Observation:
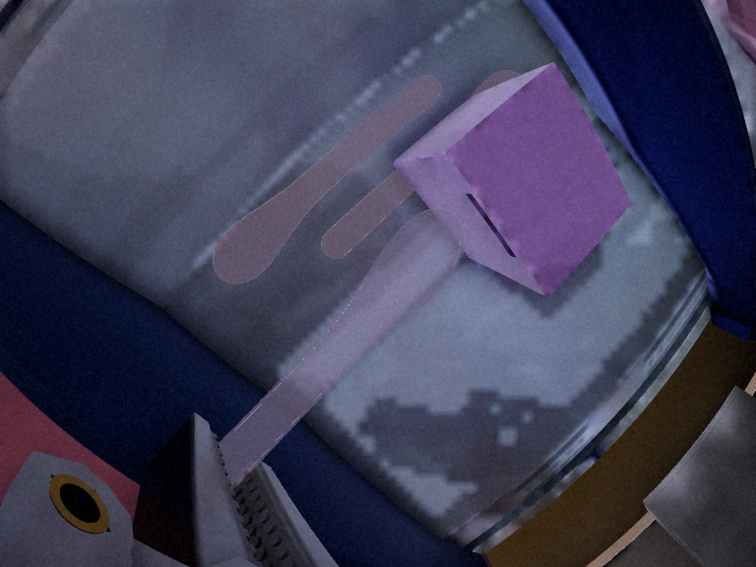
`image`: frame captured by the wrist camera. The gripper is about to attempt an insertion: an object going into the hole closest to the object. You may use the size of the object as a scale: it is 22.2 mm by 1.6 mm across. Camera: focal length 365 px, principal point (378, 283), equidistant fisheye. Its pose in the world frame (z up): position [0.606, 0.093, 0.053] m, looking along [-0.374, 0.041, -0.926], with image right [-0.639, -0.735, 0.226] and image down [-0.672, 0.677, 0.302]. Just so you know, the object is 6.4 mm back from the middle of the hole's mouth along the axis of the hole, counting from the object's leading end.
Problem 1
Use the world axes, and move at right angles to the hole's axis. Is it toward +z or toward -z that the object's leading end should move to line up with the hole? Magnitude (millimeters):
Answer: 3.6 mm +z
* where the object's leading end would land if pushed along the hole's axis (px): (473, 206)

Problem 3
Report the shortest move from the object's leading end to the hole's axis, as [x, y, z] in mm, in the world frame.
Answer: [-7.1, 0.0, 3.6]

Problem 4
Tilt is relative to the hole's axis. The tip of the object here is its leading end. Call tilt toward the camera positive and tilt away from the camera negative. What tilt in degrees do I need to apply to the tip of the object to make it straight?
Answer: +18°

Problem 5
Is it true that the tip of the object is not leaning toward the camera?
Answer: Yes

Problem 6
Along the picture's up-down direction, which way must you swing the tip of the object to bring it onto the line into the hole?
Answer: Downward

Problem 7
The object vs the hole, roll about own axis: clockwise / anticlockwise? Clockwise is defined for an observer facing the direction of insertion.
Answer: clockwise

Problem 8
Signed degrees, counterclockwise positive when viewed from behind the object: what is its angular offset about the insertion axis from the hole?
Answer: -12
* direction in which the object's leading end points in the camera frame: [0.66, -0.70, 0.27]
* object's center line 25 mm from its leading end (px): (402, 281)
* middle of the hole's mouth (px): (492, 226)
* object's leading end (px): (458, 220)

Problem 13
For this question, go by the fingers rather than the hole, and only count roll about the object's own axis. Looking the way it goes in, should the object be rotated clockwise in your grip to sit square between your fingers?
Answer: No

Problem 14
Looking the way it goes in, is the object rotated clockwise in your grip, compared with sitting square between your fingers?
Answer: Yes
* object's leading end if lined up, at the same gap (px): (476, 240)
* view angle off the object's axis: 58 deg
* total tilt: 19 deg
